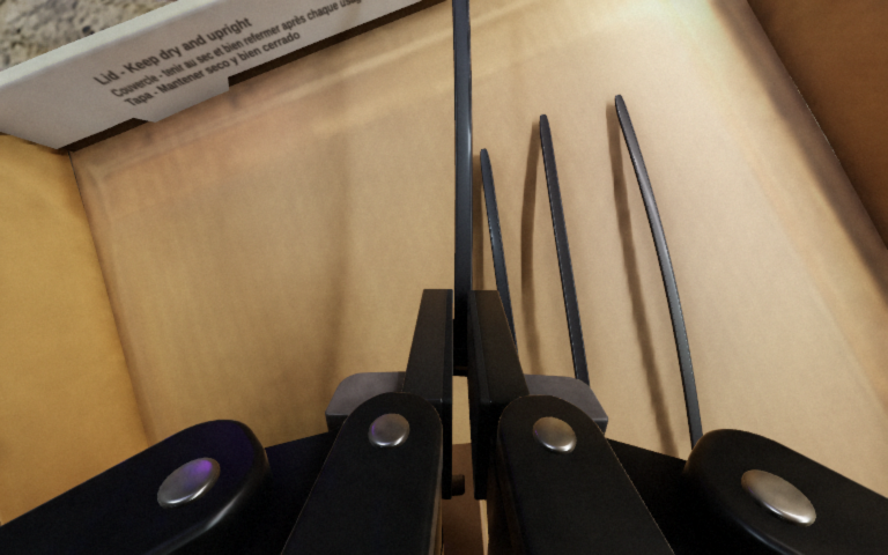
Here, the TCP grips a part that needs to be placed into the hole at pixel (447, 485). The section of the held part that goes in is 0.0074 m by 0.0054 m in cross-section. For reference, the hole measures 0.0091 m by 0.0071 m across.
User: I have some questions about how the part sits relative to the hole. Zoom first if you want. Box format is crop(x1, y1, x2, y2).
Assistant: crop(270, 175, 650, 555)
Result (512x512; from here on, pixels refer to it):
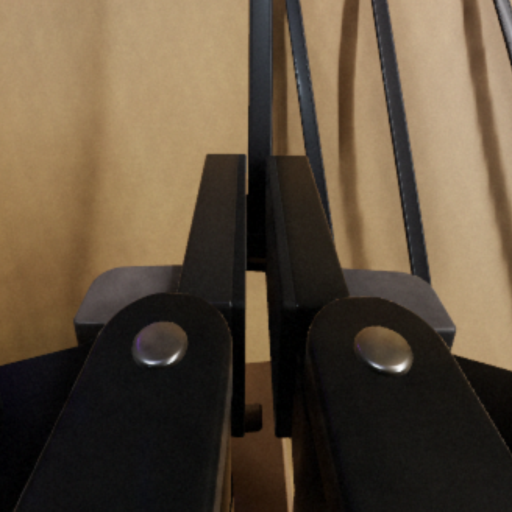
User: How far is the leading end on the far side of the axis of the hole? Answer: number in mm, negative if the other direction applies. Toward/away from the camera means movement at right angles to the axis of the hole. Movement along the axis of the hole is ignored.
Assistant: 0.2
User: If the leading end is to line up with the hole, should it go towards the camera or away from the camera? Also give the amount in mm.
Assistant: towards, 0.2 mm
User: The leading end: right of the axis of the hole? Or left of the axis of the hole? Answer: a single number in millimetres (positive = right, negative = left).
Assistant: 7.2
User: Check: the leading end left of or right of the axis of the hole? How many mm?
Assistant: right, 7.2 mm
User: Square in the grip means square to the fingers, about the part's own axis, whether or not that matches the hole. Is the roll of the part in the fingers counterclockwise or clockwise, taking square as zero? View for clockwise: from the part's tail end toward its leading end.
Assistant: clockwise
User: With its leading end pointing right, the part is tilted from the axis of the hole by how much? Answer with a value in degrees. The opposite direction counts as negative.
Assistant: -6
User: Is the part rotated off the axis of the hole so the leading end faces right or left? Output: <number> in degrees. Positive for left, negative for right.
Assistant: 6
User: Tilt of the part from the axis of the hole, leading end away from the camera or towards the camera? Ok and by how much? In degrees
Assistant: towards, 8°
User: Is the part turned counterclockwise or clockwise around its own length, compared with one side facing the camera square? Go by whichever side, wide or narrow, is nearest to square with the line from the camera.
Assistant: clockwise
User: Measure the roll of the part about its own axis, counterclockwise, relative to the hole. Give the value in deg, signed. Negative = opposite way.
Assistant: -10
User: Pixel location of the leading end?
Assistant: (258, 269)
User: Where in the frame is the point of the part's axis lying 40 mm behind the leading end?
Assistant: (253, 56)
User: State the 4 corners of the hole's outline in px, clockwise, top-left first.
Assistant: (216, 406), (261, 403), (262, 431), (213, 435)
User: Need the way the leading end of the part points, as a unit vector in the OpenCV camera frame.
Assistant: [0.02, 1.00, -0.04]
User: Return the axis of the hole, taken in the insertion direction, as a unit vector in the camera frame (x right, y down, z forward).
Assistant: [0.12, 0.99, 0.11]
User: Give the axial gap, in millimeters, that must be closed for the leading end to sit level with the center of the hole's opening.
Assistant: 28.9 mm
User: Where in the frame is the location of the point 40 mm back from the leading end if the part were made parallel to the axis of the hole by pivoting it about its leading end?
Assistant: (231, 52)
